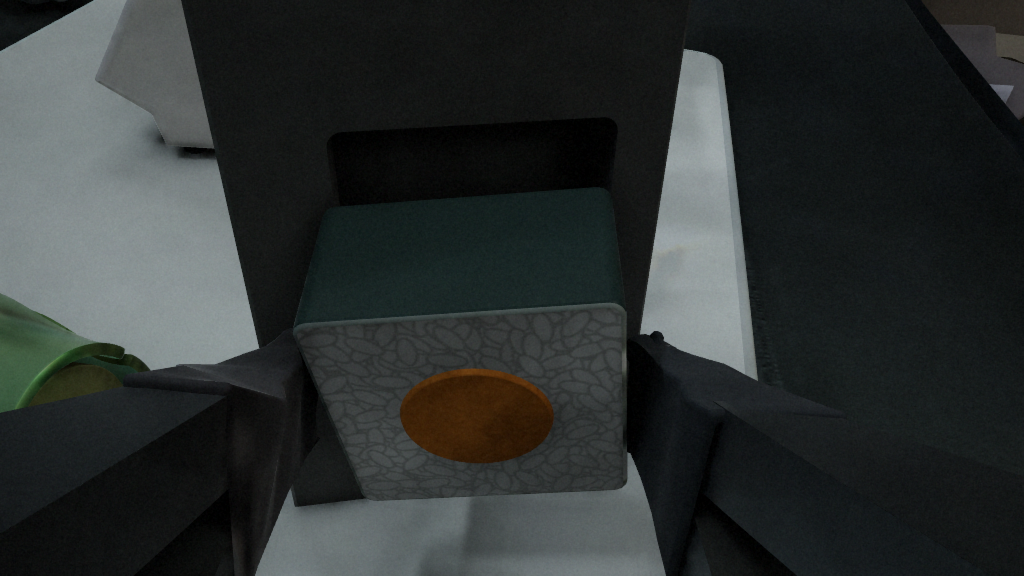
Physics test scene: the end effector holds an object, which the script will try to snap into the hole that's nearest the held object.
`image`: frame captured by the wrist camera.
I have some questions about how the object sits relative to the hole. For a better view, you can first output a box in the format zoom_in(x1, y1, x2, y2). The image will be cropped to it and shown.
zoom_in(200, 46, 730, 576)
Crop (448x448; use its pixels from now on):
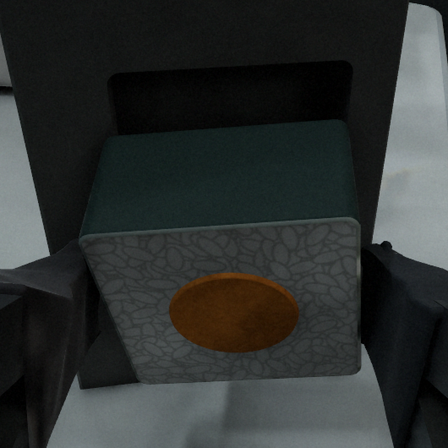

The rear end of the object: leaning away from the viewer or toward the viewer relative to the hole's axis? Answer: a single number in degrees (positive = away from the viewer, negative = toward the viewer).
5

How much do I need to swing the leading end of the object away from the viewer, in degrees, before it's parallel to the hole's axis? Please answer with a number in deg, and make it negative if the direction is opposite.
5

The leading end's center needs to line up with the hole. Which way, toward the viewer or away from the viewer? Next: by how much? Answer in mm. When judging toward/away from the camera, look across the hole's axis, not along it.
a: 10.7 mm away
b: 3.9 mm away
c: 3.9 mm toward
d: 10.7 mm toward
c

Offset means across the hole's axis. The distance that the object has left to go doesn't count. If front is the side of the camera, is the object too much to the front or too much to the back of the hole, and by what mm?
Too much to the back, 3.9 mm.

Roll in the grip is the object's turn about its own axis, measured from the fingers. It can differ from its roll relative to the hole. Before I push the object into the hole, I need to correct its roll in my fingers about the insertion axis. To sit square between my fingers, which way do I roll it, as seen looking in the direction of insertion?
Clockwise

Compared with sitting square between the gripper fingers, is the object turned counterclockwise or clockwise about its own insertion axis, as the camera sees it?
Counterclockwise

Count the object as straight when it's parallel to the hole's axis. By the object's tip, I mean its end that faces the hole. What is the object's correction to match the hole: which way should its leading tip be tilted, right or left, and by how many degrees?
Left, 11 degrees

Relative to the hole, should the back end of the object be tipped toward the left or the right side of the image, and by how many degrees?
Toward the right side, 11 degrees

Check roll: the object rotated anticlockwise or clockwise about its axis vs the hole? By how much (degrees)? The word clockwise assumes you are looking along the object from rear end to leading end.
anticlockwise, 8°

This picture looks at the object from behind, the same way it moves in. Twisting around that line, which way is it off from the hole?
Counterclockwise.
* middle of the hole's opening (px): (233, 169)
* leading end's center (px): (238, 208)
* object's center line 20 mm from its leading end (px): (234, 305)
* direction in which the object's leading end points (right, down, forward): [0.01, -0.71, 0.71]
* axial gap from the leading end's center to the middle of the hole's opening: 5.7 mm
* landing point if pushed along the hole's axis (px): (234, 188)
